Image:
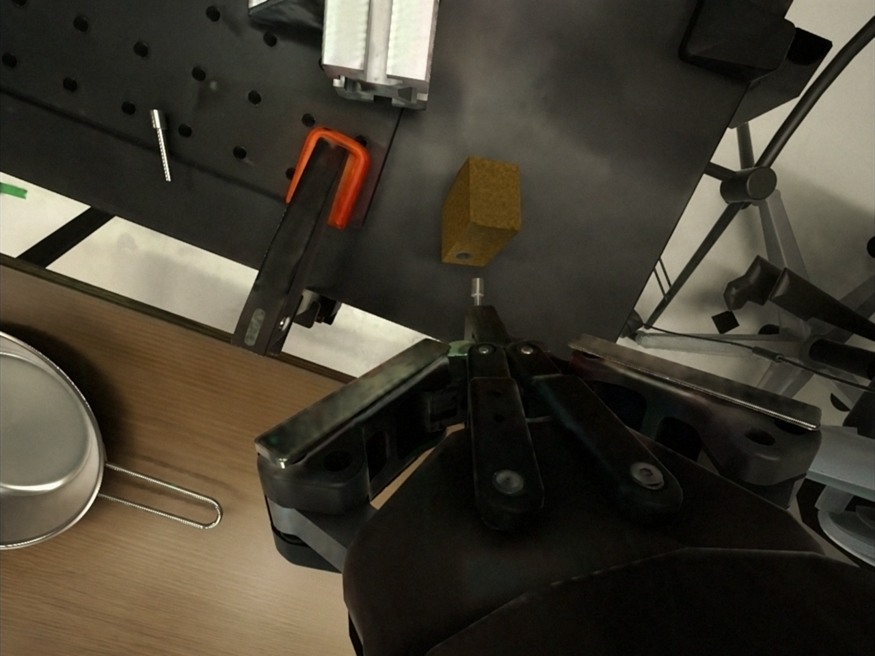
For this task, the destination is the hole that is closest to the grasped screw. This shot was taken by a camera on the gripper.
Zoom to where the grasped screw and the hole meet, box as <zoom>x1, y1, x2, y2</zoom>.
<zoom>430, 230, 530, 330</zoom>
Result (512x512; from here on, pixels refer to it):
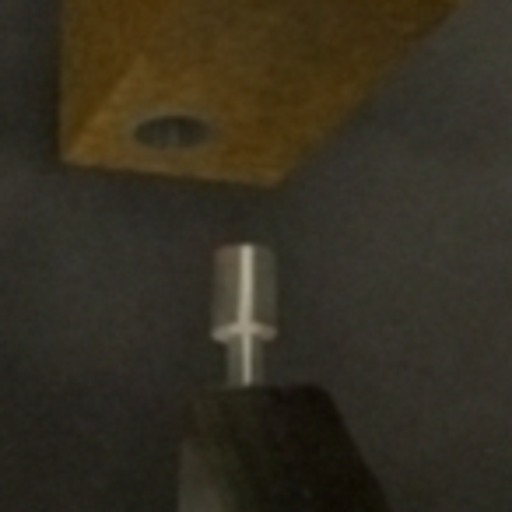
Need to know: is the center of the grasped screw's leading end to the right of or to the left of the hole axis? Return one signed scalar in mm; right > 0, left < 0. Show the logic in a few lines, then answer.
Leading end at [242, 254], hole at [173, 132]
Gap along the axis ≈ 12.5 mm
Pushed straight in, it lands at [241, 119]
Its miss has a component of 67.9 px right
Scale that way ≈ 11.33 px/mm
Offset = 67.9 / 11.33 = 6.0 mm
Final answer: 6.0
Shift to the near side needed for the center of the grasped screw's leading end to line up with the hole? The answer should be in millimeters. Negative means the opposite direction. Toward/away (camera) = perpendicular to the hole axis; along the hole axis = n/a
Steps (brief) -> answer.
Leading end at [242, 254], hole at [173, 132]
Gap along the axis ≈ 12.5 mm
Pushed straight in, it lands at [241, 119]
Its miss has a component of 11.6 px to the near side
Scale that way ≈ 4.56 px/mm
Offset = 11.6 / 4.56 = 2.5 mm
Final answer: -2.5
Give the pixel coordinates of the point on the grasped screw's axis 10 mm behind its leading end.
[245, 365]
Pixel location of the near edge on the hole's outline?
[172, 116]
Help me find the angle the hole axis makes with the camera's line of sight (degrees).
67°
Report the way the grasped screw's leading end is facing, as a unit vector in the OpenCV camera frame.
[0.00, -0.97, 0.22]
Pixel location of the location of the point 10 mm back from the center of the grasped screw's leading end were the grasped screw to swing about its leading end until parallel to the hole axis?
[244, 364]
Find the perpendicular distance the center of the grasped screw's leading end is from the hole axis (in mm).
6.5 mm
